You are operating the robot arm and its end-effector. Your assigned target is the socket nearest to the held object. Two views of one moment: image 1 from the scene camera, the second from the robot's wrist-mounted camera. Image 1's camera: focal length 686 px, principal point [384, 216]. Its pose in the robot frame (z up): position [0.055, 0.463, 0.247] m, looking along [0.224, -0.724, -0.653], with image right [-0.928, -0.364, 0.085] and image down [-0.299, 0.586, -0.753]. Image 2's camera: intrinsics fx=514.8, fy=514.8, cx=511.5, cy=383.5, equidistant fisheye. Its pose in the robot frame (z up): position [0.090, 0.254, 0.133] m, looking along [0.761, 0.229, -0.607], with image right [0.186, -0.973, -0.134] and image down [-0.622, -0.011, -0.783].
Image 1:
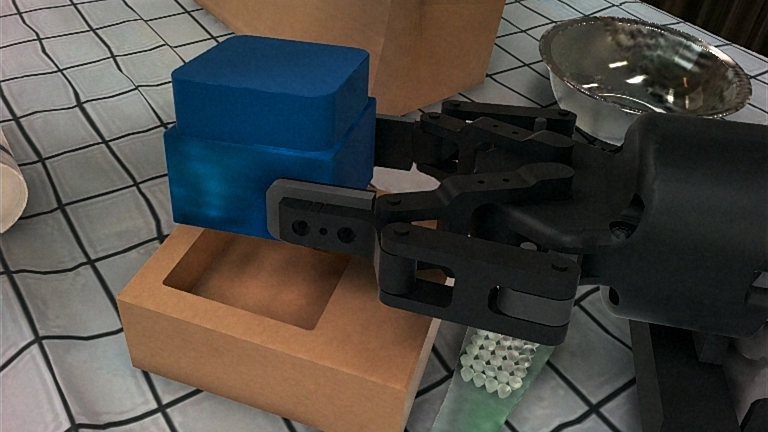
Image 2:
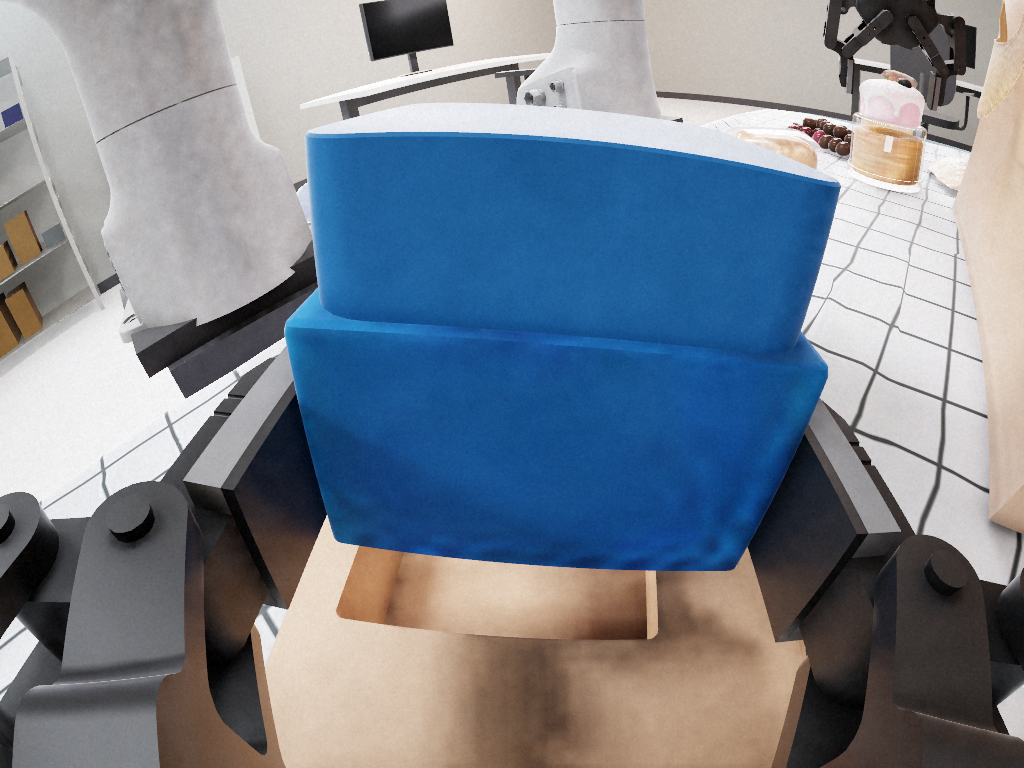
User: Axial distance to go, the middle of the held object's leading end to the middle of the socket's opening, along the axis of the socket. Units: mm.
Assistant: 22.7 mm

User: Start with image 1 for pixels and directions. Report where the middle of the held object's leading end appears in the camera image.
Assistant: [280, 197]

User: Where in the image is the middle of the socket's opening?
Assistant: [270, 253]

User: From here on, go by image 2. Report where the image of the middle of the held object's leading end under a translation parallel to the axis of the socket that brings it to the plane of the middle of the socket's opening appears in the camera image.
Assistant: [552, 505]

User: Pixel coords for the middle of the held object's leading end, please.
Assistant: [542, 432]

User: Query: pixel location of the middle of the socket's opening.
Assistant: [506, 504]

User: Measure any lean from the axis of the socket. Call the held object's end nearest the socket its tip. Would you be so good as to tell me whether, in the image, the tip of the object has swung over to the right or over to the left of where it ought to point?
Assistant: It has swung 10.9° over to the left.

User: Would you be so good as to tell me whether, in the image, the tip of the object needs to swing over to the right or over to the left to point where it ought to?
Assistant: It needs to swing 10.9° over to the right.

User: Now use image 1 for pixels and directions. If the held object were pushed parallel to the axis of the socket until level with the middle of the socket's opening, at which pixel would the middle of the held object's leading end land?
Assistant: [281, 238]

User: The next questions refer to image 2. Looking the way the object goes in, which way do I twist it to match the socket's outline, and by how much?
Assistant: Clockwise, 3.5°

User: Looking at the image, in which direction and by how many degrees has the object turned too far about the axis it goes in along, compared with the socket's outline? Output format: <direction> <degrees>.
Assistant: counterclockwise 3.5

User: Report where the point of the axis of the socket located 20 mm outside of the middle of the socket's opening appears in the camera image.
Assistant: [492, 442]

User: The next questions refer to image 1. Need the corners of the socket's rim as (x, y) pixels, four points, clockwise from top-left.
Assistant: [236, 189], [367, 226], [312, 331], [160, 284]

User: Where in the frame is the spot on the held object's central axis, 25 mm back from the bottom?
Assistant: [278, 141]

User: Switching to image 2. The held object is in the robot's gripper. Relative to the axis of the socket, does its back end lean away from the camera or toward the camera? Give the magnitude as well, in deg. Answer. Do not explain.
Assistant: Away, 2.8 degrees

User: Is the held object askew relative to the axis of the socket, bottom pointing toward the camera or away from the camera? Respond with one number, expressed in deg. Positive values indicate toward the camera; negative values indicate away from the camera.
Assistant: 2.8

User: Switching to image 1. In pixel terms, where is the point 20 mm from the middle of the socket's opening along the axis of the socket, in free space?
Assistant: [269, 217]

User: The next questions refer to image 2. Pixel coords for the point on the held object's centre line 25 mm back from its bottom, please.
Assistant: [554, 314]

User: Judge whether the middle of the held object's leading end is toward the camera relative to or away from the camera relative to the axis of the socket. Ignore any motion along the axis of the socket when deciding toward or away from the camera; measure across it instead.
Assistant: Toward

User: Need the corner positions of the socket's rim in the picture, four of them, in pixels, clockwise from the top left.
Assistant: [410, 412], [642, 407], [658, 639], [333, 616]
